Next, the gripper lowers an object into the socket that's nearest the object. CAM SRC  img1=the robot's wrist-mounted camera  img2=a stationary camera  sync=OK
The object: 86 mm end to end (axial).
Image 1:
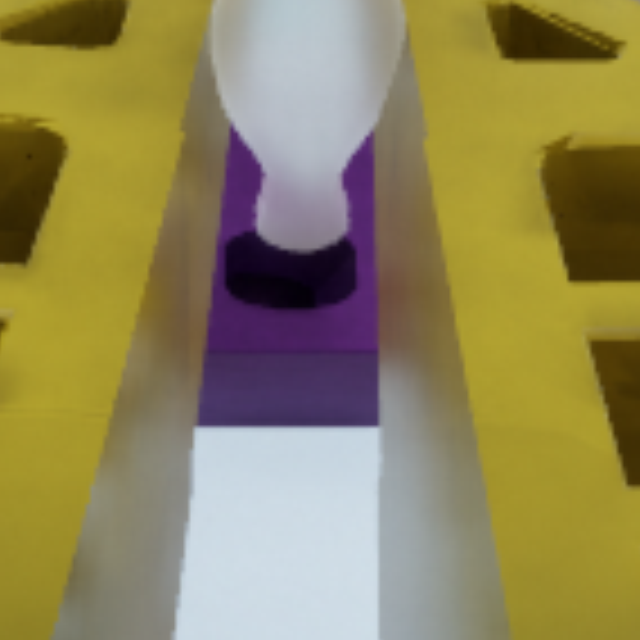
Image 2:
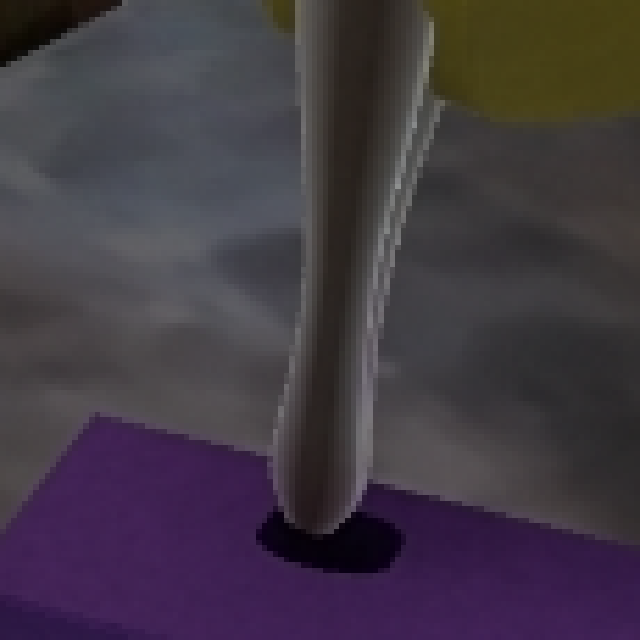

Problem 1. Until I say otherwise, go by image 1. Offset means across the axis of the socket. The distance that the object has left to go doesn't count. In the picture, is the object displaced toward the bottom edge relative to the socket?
No
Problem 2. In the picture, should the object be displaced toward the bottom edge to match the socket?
Yes
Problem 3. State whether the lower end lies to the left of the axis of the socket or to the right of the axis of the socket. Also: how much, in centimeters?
0.03 cm right
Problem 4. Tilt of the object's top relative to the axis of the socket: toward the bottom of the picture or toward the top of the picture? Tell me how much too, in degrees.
1 degree down
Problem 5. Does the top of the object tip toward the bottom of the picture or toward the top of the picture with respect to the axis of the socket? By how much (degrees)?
1 degree down
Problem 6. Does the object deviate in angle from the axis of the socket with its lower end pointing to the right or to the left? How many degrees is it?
11 degrees right
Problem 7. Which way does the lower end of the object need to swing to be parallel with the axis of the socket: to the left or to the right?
Left
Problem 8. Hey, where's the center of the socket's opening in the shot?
(290, 268)
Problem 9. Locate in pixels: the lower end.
(302, 235)
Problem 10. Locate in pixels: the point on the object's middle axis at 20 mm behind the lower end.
(302, 158)
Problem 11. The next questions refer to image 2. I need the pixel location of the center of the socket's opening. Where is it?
(330, 537)
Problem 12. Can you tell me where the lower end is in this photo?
(311, 520)
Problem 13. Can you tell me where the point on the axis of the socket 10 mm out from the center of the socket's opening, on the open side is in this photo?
(319, 416)
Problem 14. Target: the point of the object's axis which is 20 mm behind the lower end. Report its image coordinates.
(346, 279)
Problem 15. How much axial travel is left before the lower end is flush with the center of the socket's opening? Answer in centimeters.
0.28 cm
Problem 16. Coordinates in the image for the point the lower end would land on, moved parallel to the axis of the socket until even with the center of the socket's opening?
(314, 553)
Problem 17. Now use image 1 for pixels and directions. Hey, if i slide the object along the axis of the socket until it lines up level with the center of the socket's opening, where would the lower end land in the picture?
(294, 245)
